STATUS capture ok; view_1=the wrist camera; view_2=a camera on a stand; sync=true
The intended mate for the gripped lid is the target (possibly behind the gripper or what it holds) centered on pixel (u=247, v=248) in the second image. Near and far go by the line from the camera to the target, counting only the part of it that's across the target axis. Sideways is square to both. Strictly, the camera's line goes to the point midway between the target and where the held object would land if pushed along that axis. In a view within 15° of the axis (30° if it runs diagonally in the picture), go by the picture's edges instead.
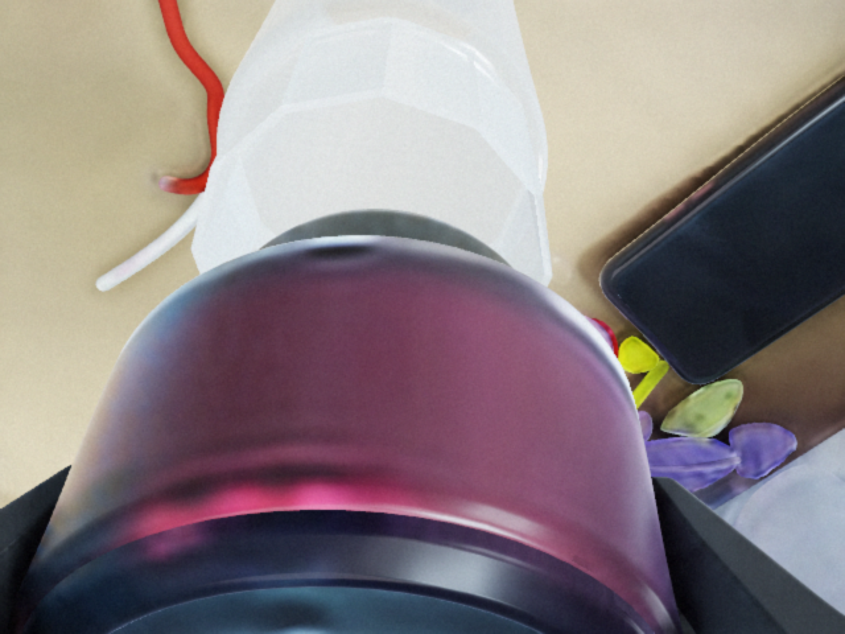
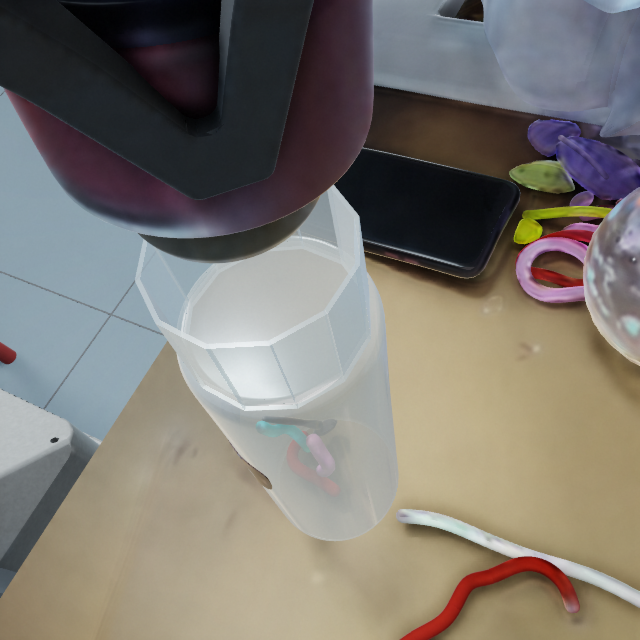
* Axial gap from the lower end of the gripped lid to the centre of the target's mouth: 19.5 mm
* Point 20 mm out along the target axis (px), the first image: [365, 329]
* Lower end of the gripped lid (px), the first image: [384, 330]
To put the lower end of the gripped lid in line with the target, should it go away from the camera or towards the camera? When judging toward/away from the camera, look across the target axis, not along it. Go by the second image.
Towards
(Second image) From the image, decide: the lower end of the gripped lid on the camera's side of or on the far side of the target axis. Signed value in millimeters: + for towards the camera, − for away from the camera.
-2.9
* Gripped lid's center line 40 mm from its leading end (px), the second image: [186, 40]
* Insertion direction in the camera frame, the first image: [0.01, -0.56, 0.83]
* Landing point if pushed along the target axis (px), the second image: [246, 240]
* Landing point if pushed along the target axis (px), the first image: [389, 265]
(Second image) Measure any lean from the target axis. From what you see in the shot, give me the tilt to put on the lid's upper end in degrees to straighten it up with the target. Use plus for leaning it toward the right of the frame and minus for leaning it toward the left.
-4.7°
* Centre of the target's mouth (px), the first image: [372, 263]
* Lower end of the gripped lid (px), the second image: [226, 190]
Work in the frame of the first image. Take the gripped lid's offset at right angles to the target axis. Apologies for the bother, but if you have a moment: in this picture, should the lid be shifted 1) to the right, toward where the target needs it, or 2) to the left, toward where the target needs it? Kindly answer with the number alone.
2
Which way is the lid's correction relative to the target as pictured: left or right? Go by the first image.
Left
